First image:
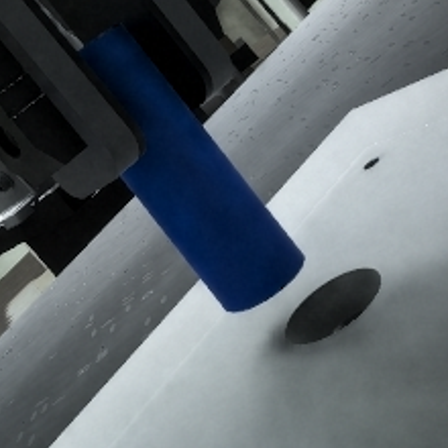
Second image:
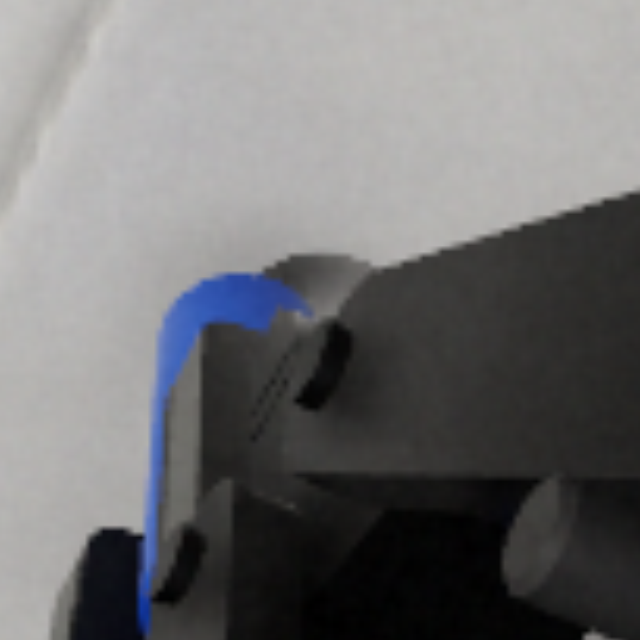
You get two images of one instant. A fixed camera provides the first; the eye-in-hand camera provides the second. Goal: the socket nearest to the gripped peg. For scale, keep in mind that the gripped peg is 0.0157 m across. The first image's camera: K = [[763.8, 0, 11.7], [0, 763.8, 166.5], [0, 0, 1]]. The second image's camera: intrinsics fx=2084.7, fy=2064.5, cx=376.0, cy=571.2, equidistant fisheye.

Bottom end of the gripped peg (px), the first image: (265, 284)
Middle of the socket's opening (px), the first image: (331, 304)
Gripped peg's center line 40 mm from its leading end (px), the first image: (116, 94)
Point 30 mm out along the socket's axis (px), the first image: (205, 161)
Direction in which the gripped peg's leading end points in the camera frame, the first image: [0.61, 0.79, -0.03]
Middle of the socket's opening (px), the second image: (320, 331)
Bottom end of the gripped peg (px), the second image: (239, 346)
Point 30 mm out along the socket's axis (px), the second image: (329, 492)
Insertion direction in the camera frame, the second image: [-0.05, -0.56, 0.82]
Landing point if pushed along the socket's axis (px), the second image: (240, 314)
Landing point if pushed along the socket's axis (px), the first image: (292, 315)
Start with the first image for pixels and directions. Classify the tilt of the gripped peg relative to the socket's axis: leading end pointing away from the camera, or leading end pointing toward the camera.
Toward
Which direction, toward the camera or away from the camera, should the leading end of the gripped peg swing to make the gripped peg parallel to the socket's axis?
Away
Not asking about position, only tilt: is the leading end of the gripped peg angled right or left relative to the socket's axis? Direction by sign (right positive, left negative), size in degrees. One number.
-2.9
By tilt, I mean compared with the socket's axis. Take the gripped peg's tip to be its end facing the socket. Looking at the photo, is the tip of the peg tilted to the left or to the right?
To the left.
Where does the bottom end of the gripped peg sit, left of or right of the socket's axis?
Left
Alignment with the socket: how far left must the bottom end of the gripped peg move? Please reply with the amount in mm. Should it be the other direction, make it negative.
-6
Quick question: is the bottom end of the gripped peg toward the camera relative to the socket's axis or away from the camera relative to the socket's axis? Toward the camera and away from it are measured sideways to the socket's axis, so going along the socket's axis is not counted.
Away
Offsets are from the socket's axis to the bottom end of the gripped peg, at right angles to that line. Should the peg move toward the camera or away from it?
toward
